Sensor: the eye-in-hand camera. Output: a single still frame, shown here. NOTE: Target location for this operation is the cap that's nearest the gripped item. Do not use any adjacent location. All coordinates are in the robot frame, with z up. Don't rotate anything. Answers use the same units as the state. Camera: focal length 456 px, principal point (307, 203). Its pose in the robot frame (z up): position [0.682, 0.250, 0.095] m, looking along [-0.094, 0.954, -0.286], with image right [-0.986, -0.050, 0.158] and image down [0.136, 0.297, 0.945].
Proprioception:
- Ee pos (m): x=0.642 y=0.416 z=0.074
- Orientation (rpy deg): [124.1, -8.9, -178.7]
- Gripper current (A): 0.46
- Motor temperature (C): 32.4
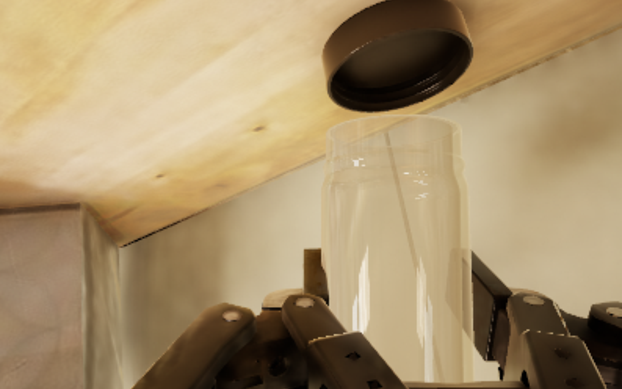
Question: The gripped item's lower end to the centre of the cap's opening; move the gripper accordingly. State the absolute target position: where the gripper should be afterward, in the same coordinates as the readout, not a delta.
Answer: x=0.636 y=0.414 z=0.054
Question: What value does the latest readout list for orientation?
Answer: [124.1, -8.9, -178.7]
